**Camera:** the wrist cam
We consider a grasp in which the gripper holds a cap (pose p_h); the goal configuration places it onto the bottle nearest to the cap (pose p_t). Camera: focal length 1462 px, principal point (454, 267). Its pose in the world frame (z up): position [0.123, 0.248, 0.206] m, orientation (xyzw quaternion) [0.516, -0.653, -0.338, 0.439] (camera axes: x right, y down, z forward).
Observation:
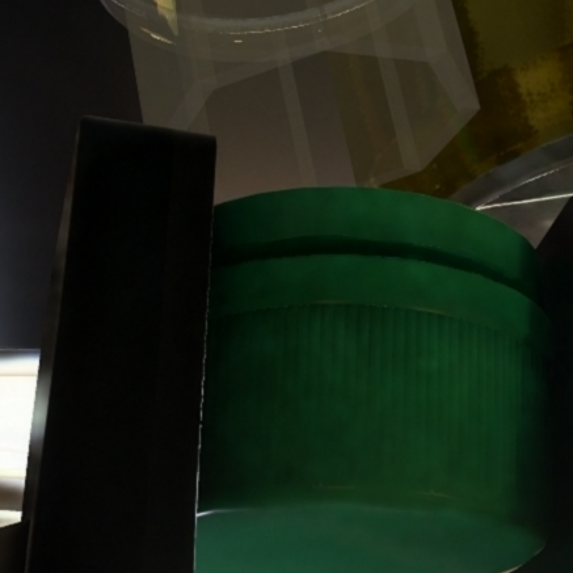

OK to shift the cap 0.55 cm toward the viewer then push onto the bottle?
No. Swing the cap's tail end 12 degrees to the right, pivoting on its leading end. Then make that move, and slide it straight on.
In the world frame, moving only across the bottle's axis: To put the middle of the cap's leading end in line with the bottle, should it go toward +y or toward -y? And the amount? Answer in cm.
-y, 0.04 cm
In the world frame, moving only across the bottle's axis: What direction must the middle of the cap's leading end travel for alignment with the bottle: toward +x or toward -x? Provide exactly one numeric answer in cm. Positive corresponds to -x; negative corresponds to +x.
-0.55
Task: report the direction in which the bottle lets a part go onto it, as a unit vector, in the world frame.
[0.00, 0.00, -1.00]
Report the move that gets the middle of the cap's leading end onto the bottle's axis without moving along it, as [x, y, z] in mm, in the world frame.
[5.5, -0.4, 0.0]
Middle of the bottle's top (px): (318, 130)
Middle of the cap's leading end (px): (348, 275)
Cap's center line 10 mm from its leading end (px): (345, 423)
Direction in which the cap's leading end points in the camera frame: [-0.01, -0.91, 0.42]
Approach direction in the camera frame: [-0.22, -0.89, 0.39]
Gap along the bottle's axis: 0.78 cm
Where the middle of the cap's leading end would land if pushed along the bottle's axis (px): (325, 170)
